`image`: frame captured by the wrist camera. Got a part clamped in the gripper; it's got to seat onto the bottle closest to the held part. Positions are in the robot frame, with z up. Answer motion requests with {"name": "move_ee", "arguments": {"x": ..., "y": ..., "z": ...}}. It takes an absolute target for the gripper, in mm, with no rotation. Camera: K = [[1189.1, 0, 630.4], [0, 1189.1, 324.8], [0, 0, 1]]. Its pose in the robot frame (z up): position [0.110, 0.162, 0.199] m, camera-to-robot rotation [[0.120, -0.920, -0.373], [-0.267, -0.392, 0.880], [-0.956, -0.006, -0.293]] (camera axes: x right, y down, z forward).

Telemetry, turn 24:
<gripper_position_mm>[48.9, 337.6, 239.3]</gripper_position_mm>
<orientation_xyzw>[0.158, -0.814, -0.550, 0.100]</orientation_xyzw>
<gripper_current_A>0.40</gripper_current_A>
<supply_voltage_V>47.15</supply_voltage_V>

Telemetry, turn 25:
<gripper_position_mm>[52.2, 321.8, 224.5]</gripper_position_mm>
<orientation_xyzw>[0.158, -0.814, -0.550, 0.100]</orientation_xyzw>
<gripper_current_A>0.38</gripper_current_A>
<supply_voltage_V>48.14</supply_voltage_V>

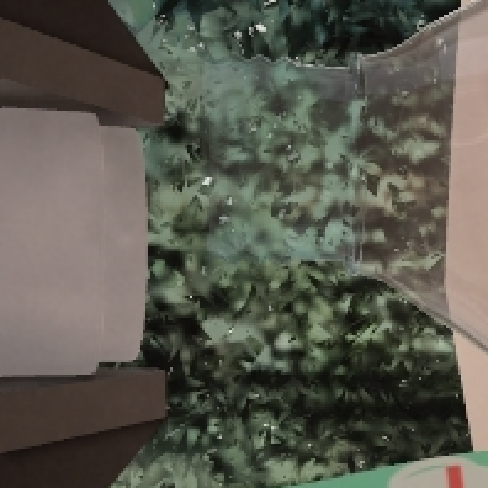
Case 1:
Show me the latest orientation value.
[0.158, -0.814, -0.550, 0.100]

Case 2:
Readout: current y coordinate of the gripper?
321.8 mm

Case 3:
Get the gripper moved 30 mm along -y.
{"name": "move_ee", "arguments": {"x": 52.2, "y": 291.8, "z": 224.5}}
